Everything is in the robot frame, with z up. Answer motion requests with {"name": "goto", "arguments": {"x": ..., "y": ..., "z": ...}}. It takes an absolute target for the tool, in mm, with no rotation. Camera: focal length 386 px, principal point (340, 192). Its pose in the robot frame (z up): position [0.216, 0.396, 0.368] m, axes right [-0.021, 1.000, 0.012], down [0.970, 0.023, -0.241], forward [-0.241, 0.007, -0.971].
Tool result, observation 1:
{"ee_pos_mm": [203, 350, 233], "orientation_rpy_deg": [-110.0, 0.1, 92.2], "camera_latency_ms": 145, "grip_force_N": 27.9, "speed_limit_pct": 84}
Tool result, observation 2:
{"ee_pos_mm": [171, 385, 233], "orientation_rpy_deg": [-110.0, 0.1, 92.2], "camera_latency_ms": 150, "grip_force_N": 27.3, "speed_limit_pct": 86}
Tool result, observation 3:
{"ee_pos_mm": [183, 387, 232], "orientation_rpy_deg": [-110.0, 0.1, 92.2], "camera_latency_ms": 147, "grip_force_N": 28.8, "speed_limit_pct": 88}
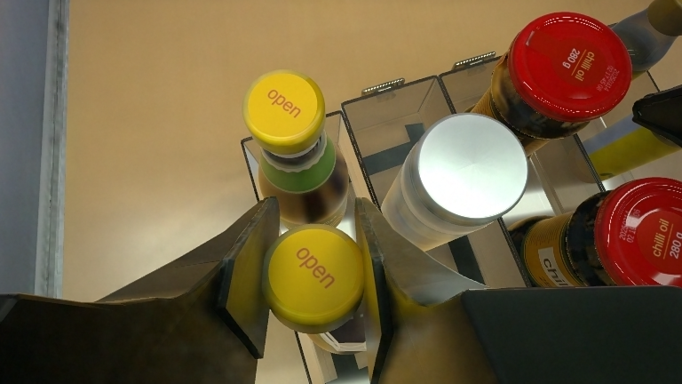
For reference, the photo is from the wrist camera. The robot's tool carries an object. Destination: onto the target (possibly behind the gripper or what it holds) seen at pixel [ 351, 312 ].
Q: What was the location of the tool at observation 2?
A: [171, 385, 233]
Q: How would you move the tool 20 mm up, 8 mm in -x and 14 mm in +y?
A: {"name": "goto", "arguments": {"x": 175, "y": 401, "z": 252}}
